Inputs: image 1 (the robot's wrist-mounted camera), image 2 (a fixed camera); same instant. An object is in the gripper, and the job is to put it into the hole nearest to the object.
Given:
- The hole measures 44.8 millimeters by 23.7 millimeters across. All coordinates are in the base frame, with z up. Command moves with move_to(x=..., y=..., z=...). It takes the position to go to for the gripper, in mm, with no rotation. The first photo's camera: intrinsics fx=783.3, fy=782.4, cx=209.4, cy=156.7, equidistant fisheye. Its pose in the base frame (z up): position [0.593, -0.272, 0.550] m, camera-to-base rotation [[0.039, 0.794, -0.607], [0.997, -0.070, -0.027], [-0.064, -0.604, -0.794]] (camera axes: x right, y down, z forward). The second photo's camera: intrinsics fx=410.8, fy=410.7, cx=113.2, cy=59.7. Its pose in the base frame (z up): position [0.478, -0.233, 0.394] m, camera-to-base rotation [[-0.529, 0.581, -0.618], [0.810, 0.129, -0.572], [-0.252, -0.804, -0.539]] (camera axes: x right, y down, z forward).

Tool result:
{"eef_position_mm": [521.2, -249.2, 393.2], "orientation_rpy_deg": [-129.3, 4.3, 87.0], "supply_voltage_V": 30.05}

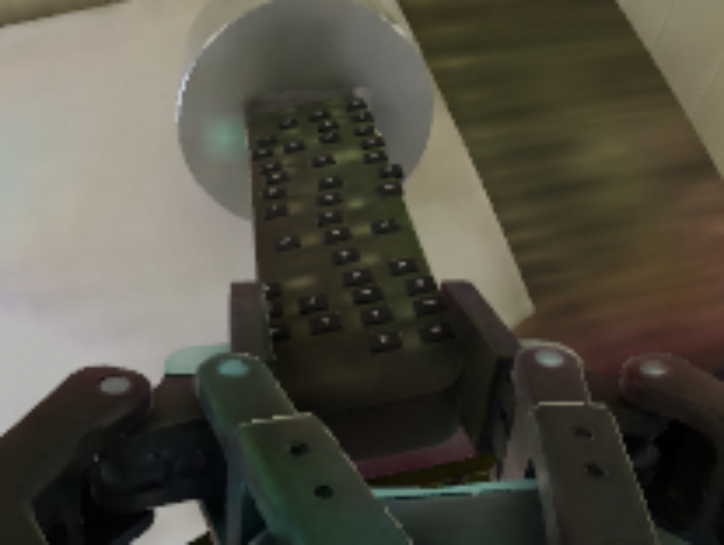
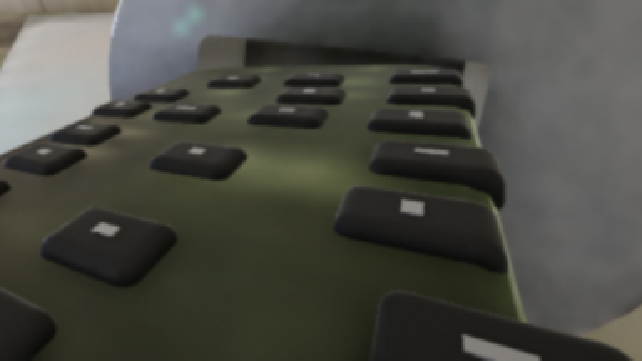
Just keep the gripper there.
move_to(x=521.2, y=-249.2, z=393.2)
